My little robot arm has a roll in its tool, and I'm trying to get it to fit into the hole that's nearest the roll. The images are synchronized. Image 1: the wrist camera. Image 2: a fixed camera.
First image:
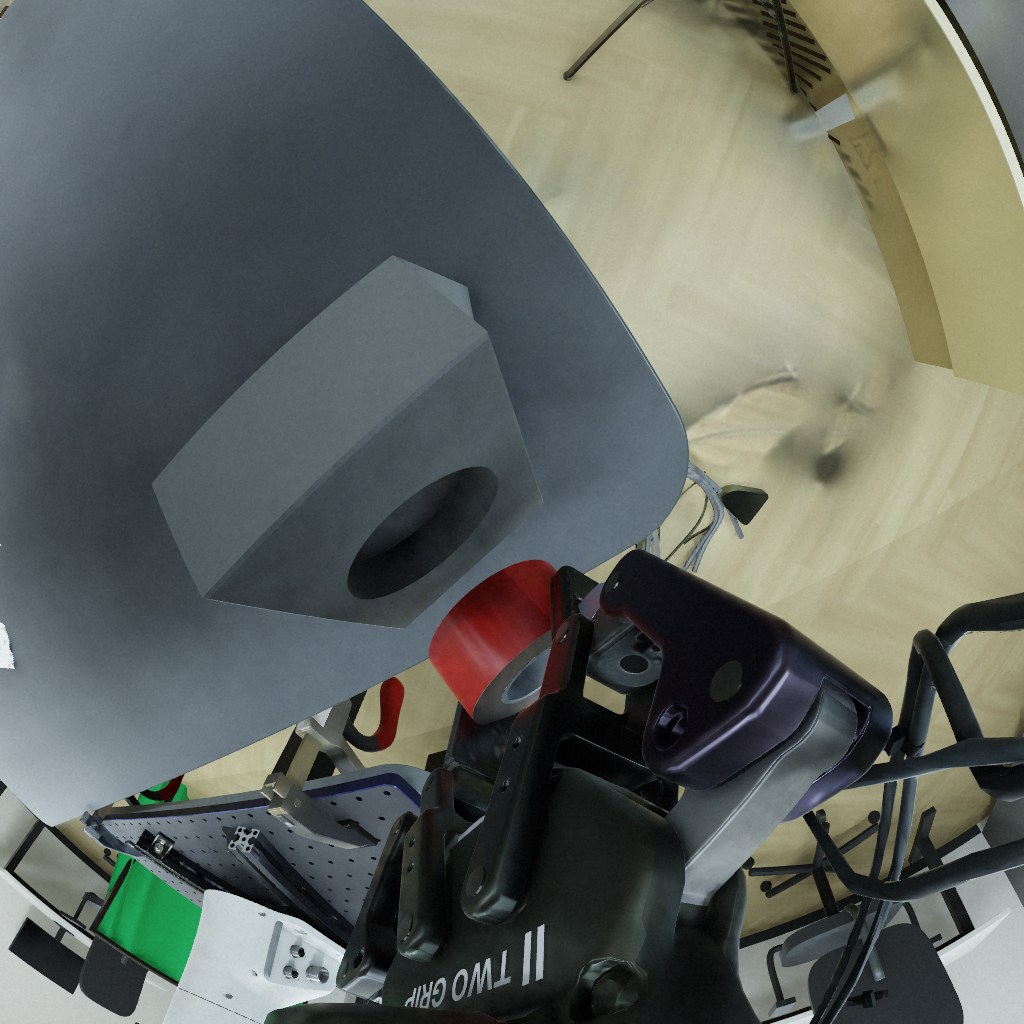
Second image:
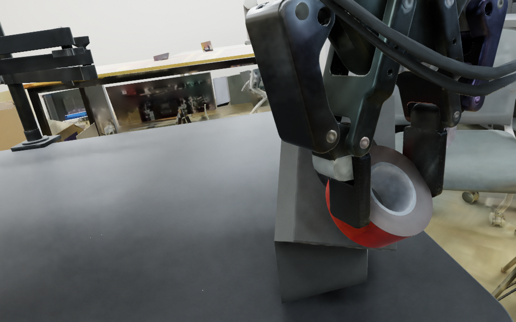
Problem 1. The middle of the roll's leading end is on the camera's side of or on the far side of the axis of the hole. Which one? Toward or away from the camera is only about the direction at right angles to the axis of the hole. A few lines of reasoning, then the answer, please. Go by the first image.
The first image: leading end at (494, 618), hole at (426, 537)
The second image: leading end at (364, 203), hole at (348, 159)
Let g be the gap along the axis, d the offset away from the first image's camera, and s the offset to the right in the first image
s ≈ -0.3 mm
In the first image it looks 34.7 mm out along the axis: 0.93 g + 0.36 d = 34.7
In the second image it looks 27.4 mm across the axis (down is positive): 0.84 d + 0.54 s = 27.4
Solving: g = 24.6 mm, d = 32.8 mm
=> Far side
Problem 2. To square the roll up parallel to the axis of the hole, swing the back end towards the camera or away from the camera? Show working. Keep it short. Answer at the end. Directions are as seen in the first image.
If it were straight, the roll would be seen about 81° from end-on
It's seen about 66° from end-on
Its back end leans 81 - 66 = 15° towards the camera, so its leading end points away from the camera
=> Away
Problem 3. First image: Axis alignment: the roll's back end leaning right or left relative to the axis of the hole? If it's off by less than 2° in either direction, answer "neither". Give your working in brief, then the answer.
Leading end at (494, 618)
20 mm back along its center line: (532, 661)
If it were straight, that would be at (534, 663)
The difference has a component of 0.7 px left
At about 3.13 px/mm, that's 0.7 / 3.13 = 0.2 mm
Its back end leans asin(0.2 / 20) = 1° that way, so its leading end points right
=> neither
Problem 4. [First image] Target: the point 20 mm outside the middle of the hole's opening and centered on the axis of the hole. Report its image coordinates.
(471, 590)
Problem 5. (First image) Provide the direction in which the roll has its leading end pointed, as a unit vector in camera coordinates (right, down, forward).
[-0.60, -0.59, 0.53]
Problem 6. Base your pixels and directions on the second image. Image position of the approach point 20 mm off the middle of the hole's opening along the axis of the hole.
(366, 152)
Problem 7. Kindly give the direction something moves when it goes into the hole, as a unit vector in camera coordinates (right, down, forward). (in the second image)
[-0.30, 0.20, 0.93]
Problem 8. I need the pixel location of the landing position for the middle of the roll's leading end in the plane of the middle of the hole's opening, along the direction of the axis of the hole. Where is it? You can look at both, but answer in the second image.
(342, 207)
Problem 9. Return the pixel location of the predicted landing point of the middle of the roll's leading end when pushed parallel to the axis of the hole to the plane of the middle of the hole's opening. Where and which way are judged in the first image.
(448, 564)
